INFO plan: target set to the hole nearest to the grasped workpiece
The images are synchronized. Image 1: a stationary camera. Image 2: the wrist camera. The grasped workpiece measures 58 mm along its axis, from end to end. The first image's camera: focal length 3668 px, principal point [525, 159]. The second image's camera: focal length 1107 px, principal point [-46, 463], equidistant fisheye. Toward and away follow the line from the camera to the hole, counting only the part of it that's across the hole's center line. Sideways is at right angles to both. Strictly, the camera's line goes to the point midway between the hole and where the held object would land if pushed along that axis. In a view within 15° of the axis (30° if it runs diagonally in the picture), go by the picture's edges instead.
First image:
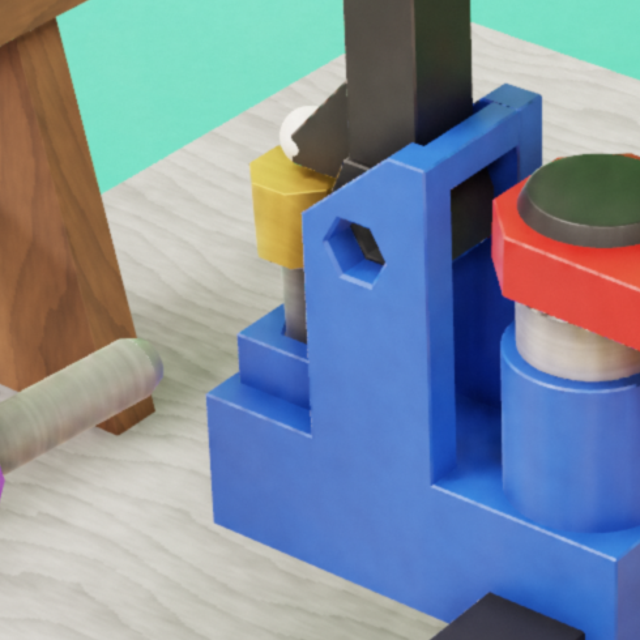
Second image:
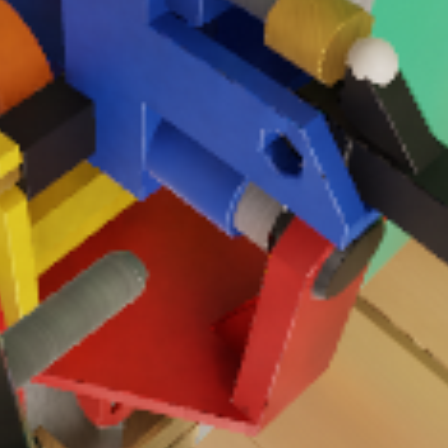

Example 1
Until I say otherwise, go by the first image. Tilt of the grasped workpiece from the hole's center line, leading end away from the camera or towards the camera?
Towards
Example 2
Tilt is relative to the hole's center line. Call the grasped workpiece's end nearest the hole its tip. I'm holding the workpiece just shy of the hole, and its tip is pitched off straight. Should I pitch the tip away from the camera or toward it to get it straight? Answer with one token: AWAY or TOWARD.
AWAY
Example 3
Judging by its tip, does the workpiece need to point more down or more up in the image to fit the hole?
up
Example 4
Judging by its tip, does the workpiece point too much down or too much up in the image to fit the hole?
down
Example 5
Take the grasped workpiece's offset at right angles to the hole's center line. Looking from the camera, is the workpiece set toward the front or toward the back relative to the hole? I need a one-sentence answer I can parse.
It is set toward the back.
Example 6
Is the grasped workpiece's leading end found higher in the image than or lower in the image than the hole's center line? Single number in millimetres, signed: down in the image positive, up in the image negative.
-3.2
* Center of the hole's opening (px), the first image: [354, 252]
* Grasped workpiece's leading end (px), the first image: [147, 360]
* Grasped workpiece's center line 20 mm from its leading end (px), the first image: [27, 425]
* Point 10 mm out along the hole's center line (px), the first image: [306, 285]
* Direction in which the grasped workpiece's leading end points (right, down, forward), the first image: [0.65, -0.35, 0.67]
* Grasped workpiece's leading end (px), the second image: [133, 266]
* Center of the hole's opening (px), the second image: [281, 154]
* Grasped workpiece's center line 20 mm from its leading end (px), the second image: [39, 338]
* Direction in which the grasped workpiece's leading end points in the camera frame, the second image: [0.75, -0.60, 0.28]
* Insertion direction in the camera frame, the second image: [0.76, -0.62, 0.20]
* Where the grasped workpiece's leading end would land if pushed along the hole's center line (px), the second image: [289, 146]
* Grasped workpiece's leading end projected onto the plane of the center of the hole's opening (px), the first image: [334, 236]
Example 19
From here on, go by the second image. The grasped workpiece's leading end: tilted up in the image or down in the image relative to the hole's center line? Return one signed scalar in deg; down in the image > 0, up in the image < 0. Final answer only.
0
